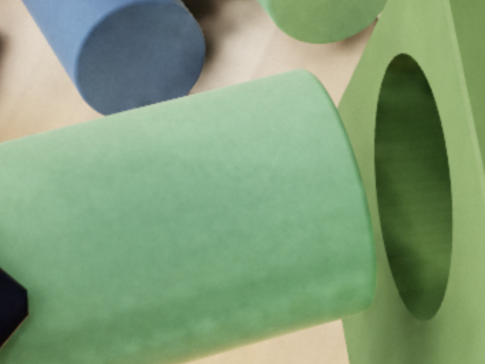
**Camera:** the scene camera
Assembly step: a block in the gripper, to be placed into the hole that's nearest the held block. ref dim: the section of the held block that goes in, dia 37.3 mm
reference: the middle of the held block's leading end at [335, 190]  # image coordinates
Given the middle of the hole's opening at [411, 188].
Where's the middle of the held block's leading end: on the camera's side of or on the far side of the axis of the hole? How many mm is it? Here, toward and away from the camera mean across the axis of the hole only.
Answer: Far side, 0.1 mm

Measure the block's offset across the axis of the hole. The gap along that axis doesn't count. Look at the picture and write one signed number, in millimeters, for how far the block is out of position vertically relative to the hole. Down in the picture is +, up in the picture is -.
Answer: -0.7 mm

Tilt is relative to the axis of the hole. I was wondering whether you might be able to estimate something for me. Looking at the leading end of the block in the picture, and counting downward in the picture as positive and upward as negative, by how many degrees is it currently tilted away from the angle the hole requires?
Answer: -9°

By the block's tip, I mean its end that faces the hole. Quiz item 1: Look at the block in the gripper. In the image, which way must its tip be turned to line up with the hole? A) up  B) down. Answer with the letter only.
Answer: B
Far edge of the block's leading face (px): [306, 193]
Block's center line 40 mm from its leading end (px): [71, 259]
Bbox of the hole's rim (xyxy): [374, 54, 452, 321]
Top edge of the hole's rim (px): [399, 53]
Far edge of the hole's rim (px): [376, 191]
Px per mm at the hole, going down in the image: 6.7
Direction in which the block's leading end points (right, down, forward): [0.93, -0.26, 0.26]
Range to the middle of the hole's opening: 27.0 cm
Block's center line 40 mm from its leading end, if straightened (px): [63, 214]
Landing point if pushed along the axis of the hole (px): [410, 183]
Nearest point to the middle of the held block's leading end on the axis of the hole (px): [335, 195]
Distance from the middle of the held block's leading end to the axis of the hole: 0.7 mm
